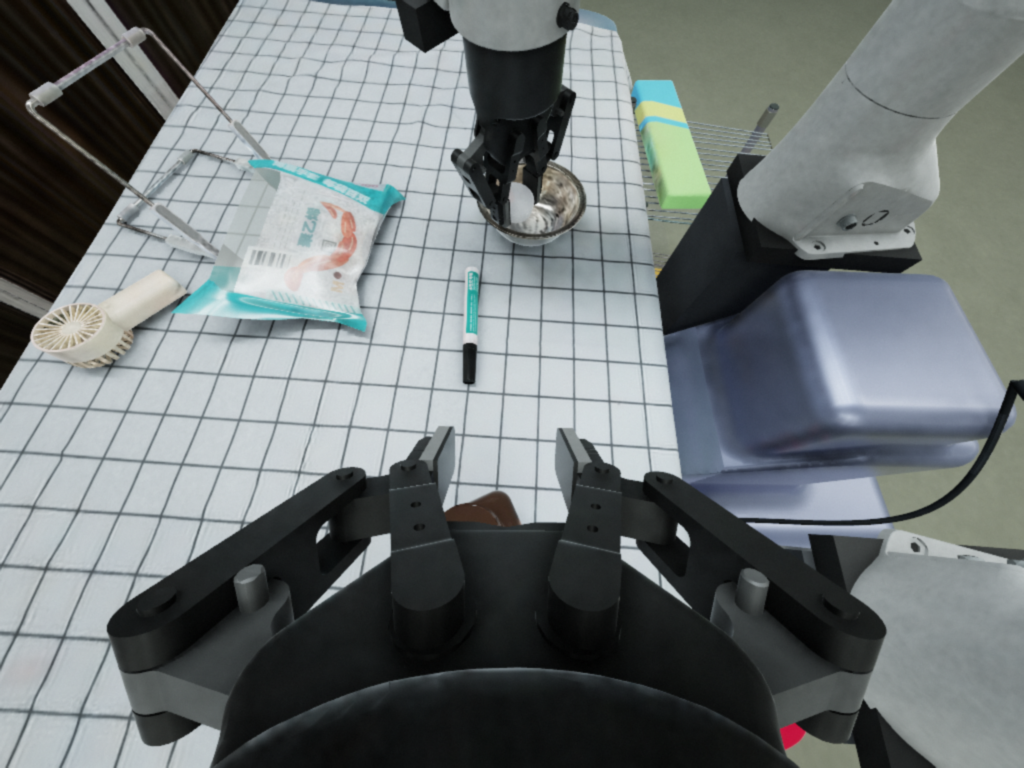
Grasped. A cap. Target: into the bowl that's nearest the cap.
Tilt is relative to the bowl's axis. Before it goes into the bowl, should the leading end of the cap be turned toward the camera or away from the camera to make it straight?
toward
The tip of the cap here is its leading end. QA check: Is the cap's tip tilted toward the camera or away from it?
The tip is tilted 14° away from the camera.
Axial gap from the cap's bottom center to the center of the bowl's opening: 10.0 mm
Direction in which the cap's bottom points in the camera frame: [-0.15, 0.12, 0.98]
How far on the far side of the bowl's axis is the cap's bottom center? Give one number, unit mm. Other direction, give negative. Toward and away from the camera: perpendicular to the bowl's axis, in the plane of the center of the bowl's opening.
-30.6
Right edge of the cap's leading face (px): [531, 209]
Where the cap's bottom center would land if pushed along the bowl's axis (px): [514, 213]
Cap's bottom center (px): [514, 206]
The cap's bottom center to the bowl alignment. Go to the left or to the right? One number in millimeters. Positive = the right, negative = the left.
20.0
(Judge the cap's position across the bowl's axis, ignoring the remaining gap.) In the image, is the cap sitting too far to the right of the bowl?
No
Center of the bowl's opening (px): [532, 196]
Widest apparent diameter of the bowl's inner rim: 99 px
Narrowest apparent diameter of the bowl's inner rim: 72 px
